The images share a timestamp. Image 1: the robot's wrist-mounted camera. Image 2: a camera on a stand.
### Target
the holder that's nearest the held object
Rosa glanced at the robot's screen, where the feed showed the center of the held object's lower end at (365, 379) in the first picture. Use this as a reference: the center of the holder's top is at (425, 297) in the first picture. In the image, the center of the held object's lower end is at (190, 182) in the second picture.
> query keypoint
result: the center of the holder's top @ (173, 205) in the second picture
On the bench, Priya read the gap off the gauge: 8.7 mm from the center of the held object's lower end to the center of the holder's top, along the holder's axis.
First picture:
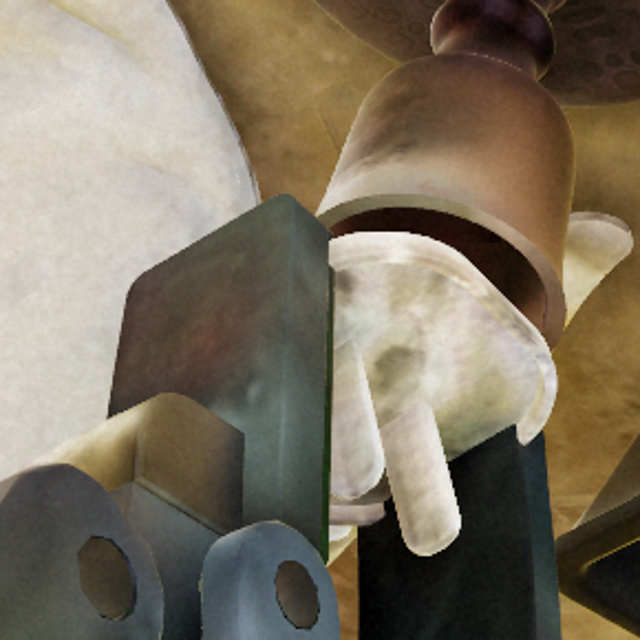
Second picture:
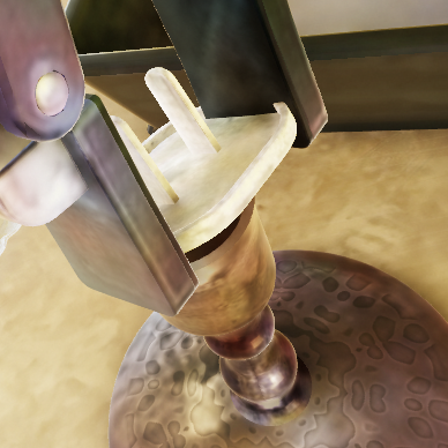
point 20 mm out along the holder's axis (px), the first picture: (383, 449)
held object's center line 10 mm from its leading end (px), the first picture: (382, 450)
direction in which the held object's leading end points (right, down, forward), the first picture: [-0.16, -0.72, 0.67]
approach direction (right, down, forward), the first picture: [0.23, -0.78, 0.58]
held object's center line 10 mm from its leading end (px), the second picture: (159, 136)
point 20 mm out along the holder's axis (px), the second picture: (136, 135)
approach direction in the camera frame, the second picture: [0.38, 0.64, 0.66]
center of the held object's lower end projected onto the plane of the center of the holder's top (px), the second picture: (204, 211)
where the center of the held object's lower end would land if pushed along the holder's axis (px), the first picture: (384, 317)
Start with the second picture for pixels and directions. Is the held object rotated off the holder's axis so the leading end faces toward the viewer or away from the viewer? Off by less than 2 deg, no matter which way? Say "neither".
toward
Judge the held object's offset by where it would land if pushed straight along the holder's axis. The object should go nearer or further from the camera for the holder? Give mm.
Further, 4 mm.
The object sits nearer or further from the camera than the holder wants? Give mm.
Nearer, 4 mm.
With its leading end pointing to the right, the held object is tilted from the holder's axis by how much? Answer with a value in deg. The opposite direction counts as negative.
7
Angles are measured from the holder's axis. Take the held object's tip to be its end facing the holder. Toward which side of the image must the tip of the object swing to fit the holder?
Left
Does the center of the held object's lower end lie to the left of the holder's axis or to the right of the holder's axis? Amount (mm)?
4 mm right
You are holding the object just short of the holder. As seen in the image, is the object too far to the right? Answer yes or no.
Yes
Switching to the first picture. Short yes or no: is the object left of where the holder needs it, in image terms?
Yes
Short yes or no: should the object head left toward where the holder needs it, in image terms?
No
